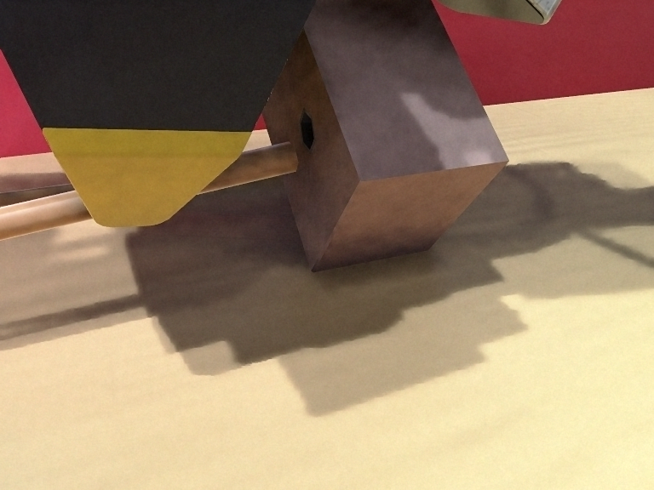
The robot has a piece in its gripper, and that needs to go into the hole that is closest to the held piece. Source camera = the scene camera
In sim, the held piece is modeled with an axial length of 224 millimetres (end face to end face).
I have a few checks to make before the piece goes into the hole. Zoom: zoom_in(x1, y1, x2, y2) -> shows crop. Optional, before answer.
zoom_in(190, 60, 340, 210)
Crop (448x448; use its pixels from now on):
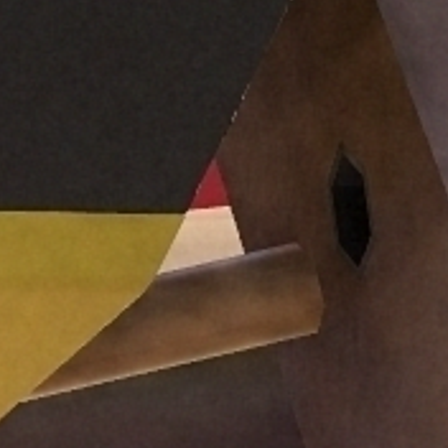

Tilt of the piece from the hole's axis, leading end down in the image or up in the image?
Up

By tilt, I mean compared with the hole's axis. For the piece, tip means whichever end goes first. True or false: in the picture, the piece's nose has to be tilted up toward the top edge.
False

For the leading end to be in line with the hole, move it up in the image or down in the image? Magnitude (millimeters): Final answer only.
Up, 6 mm

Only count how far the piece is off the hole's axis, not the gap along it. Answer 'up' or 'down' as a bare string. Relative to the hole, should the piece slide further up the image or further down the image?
up

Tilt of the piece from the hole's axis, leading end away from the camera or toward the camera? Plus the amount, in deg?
Away, 2°

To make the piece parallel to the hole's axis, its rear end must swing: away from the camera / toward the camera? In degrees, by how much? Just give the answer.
Away, 2°

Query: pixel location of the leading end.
[306, 287]

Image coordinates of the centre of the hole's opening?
[350, 210]

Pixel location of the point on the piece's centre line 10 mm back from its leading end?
[196, 313]

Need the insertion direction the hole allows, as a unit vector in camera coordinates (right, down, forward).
[0.93, -0.17, 0.34]

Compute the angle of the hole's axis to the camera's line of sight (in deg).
71°

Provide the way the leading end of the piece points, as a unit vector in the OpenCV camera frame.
[0.90, -0.27, 0.35]

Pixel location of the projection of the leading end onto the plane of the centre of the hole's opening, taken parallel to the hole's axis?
[360, 281]

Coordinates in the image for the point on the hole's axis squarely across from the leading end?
[296, 216]
